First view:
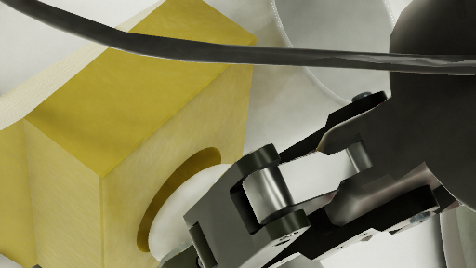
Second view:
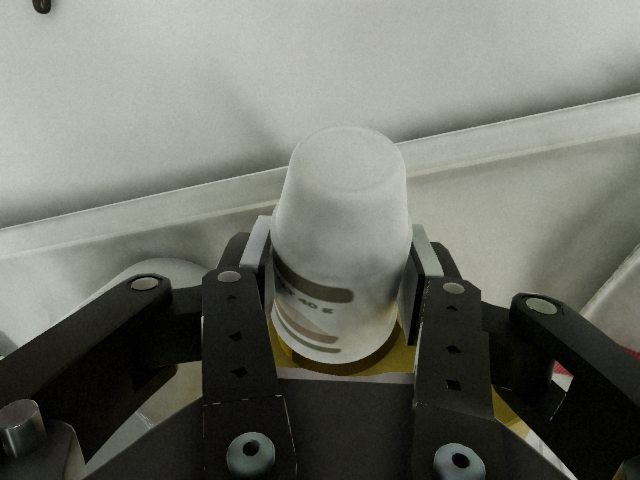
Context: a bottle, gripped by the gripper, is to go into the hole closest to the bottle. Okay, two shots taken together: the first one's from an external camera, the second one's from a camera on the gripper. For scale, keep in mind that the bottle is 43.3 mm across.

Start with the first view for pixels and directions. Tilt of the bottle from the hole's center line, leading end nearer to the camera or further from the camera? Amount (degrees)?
9° further
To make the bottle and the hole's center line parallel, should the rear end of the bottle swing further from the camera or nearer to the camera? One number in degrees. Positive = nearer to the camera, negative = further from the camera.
-9
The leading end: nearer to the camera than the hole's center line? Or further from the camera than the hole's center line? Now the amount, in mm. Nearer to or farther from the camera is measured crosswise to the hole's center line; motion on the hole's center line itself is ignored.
1 mm further
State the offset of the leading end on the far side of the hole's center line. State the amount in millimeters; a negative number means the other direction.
1
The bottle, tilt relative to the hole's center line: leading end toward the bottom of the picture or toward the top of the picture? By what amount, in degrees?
7° up
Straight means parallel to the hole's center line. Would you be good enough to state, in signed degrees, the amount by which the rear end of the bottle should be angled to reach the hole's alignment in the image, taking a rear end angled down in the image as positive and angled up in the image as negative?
-7°
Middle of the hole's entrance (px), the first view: (179, 200)
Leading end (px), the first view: (195, 211)
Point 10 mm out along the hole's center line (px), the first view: (201, 216)
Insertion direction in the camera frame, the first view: [-0.76, -0.55, 0.34]
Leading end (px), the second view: (333, 305)
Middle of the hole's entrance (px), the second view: (338, 315)
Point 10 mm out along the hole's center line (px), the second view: (334, 301)
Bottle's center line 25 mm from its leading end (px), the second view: (337, 264)
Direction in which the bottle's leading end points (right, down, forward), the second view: [-0.03, 0.60, 0.80]
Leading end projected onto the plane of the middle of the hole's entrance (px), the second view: (336, 315)
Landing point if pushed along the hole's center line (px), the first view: (180, 199)
